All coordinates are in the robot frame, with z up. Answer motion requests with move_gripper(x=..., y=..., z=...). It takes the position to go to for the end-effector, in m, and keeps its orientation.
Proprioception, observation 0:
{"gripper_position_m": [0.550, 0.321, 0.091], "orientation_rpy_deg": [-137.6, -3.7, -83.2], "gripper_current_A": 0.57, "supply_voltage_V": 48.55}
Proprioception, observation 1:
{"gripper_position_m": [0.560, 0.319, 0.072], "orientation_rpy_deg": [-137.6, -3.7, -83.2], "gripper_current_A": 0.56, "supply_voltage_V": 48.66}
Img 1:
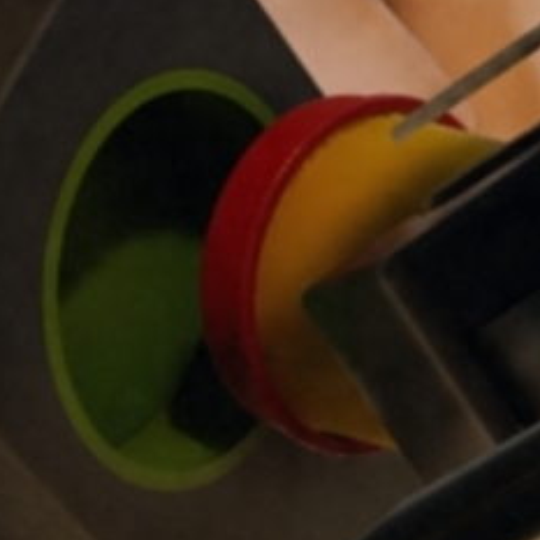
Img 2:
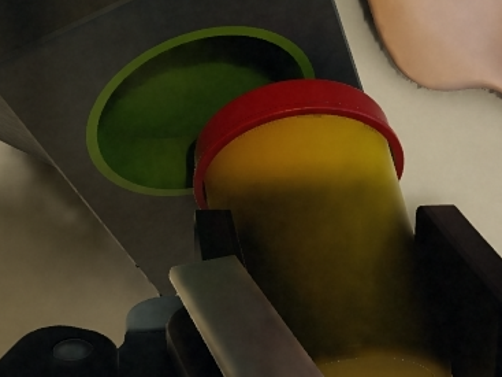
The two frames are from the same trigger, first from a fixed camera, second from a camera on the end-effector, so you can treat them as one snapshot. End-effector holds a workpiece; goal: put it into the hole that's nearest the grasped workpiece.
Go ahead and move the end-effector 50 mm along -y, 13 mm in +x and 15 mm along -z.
move_gripper(x=0.573, y=0.269, z=0.057)
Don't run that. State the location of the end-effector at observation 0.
[0.550, 0.321, 0.091]
